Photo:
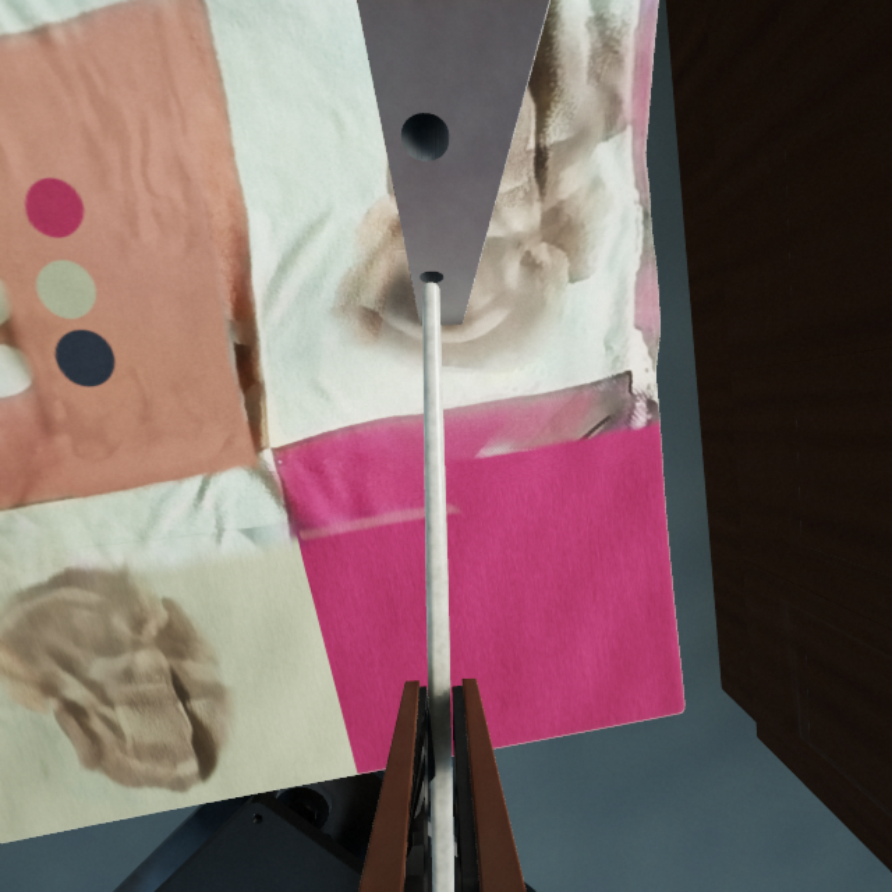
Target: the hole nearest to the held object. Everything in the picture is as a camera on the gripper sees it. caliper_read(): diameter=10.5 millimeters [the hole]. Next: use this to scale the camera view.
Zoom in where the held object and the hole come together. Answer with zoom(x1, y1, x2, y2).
zoom(260, 0, 680, 420)
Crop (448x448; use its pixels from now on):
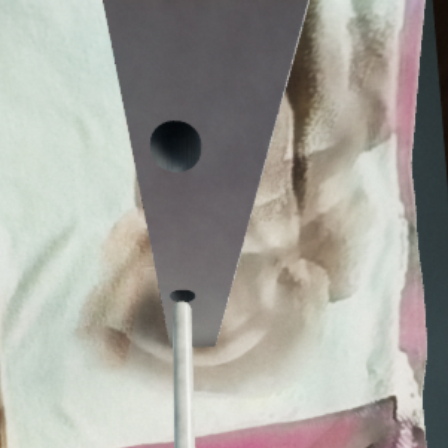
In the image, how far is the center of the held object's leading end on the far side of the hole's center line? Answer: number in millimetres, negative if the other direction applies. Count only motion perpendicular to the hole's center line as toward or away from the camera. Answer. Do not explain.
+9.2
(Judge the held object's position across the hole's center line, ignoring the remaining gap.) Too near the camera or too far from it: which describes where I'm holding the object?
Too far from it.
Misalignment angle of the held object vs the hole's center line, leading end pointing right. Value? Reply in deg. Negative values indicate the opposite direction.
+0.6
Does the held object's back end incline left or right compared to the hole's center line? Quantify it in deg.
Left, 0.6°
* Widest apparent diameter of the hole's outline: 54 px
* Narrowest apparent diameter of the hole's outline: 51 px
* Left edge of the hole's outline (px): (149, 148)
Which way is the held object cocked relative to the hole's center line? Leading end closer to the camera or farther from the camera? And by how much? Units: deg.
Farther, 1.4°
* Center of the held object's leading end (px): (181, 305)
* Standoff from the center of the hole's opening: 26.2 mm
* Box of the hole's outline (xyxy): [149, 120, 201, 172]
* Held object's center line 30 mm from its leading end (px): (184, 428)
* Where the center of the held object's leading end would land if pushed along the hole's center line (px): (177, 187)
